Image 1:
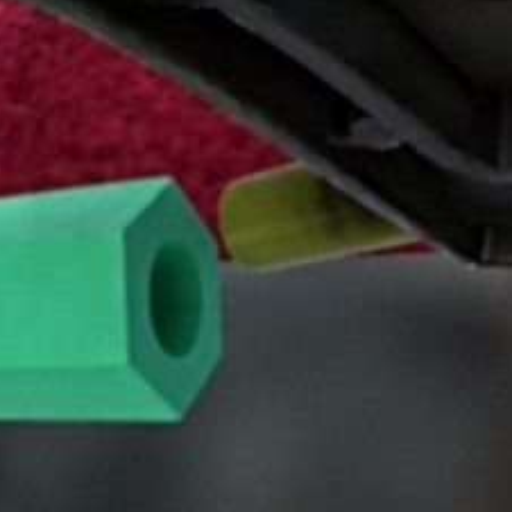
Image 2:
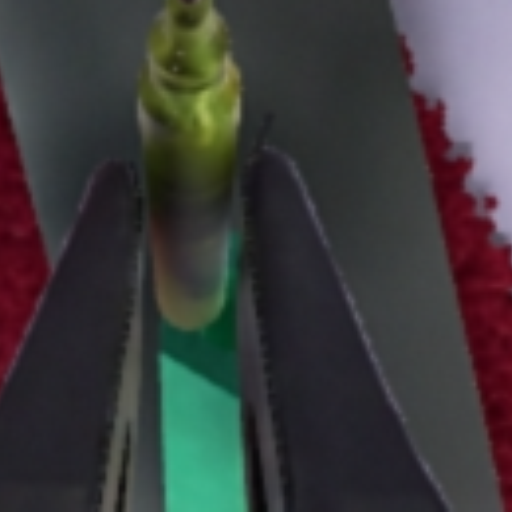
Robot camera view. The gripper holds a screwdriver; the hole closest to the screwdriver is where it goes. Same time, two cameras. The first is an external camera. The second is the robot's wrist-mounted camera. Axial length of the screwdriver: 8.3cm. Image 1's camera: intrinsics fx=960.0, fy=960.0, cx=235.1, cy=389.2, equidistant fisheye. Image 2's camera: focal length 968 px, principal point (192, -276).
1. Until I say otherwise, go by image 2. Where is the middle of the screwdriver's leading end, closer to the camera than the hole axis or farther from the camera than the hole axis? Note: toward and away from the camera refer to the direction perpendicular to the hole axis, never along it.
Closer
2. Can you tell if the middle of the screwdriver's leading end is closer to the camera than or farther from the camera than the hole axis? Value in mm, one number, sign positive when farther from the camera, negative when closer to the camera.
-2.2
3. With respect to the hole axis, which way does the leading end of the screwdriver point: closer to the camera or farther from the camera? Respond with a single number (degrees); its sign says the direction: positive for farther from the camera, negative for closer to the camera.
14
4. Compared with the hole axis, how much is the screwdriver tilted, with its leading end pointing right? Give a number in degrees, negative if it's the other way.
-1
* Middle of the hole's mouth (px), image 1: (176, 298)
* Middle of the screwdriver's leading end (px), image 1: (244, 226)
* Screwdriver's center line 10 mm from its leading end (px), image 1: (348, 201)
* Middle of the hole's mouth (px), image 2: (236, 308)
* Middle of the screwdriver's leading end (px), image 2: (190, 293)
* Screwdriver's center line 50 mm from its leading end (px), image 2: (189, 65)
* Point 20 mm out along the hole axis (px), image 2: (238, 197)
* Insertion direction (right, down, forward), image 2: [0.01, 0.89, 0.45]
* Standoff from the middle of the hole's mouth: 6.2 mm
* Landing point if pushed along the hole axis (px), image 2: (191, 326)
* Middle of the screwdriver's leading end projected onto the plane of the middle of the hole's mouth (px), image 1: (178, 232)
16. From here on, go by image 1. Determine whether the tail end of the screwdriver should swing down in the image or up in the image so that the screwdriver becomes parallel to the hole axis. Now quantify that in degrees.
Down, 7°
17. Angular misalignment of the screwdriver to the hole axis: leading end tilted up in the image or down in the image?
Down
